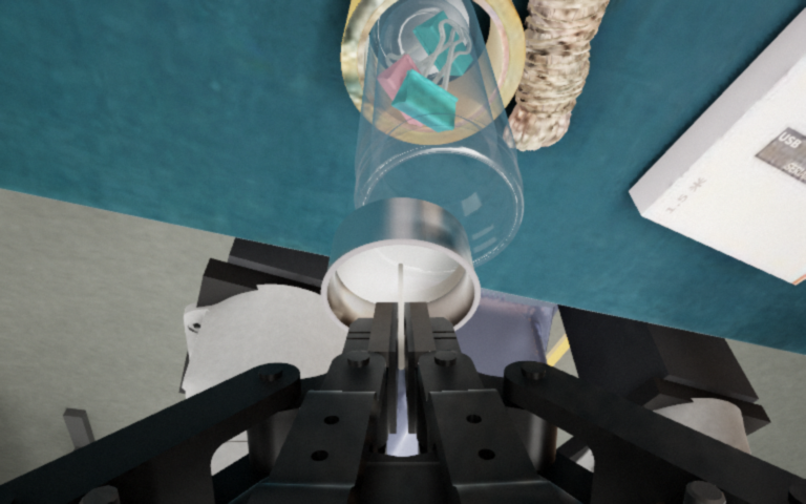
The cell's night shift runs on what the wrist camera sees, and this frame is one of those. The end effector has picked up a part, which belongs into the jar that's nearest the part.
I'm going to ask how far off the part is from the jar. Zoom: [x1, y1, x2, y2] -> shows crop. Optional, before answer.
[200, 30, 600, 430]
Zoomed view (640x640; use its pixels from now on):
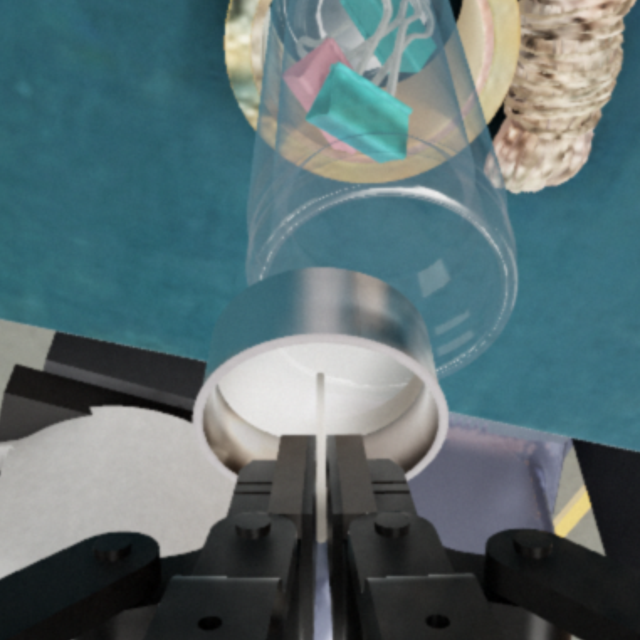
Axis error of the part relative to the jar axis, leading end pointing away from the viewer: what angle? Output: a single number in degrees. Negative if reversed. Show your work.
Leading end at (320, 353)
30 mm back along its center line: (321, 462)
If it were straight, that would be at (319, 460)
The difference has a component of 2.0 px away from the viewer
At about 3.35 px/mm, that's 2.0 / 3.35 = 0.6 mm
Its rear end leans asin(0.6 / 30) = 1° that way, so its leading end points toward the viewer
Answer: -1
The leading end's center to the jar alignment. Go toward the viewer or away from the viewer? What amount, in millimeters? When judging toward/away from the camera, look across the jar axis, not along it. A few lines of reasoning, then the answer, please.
Leading end at (320, 353), jar at (382, 299)
Gap along the axis ≈ 14.7 mm
Pushed straight in, it lands at (320, 309)
Its miss has a component of 6.9 px away from the viewer
Scale that way ≈ 3.35 px/mm
Offset = 6.9 / 3.35 = 2.1 mm
Answer: toward, 2.1 mm
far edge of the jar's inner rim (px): (383, 383)
